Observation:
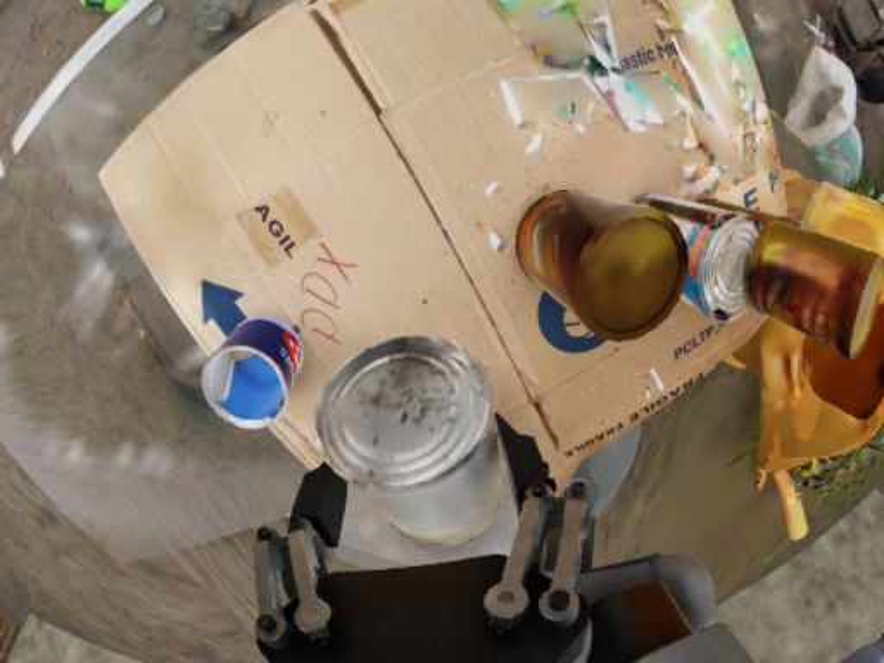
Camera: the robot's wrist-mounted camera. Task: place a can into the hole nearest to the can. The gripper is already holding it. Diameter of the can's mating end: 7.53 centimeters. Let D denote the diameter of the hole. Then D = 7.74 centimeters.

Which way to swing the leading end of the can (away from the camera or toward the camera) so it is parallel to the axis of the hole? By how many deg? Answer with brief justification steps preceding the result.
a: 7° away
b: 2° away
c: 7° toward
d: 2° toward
Leading end at (441, 487)
50 mm back along its center line: (425, 452)
If it were straight, that would be at (450, 445)
The difference has a component of 10.1 px toward the camera
At about 1.72 px/mm, that's 10.1 / 1.72 = 5.9 mm
Its back end leans asin(5.9 / 50) = 7° that way, so its leading end points away from the camera
Answer: c
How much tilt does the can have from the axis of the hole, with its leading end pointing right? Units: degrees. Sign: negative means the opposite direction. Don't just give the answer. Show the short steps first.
Leading end at (441, 487)
50 mm back along its center line: (425, 452)
If it were straight, that would be at (450, 445)
The difference has a component of 23.2 px left
At about 2.03 px/mm, that's 23.2 / 2.03 = 11.4 mm
Its back end leans asin(11.4 / 50) = 13° that way, so its leading end points right
Answer: 13
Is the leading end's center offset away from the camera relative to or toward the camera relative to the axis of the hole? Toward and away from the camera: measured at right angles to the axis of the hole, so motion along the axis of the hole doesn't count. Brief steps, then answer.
Leading end at (441, 487), hole at (439, 495)
Gap along the axis ≈ 29.9 mm
Pushed straight in, it lands at (437, 505)
Its miss has a component of 11.0 px toward the camera
Scale that way ≈ 1.33 px/mm
Offset = 11.0 / 1.33 = 8.3 mm
Answer: Toward
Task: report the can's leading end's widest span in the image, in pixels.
125 px
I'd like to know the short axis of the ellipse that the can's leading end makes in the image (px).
110 px
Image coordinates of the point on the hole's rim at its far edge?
(449, 448)
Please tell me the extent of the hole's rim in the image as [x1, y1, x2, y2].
[381, 447, 495, 547]
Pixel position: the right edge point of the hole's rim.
(495, 505)
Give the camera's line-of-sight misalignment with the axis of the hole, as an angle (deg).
24°
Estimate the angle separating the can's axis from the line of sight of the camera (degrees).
22°
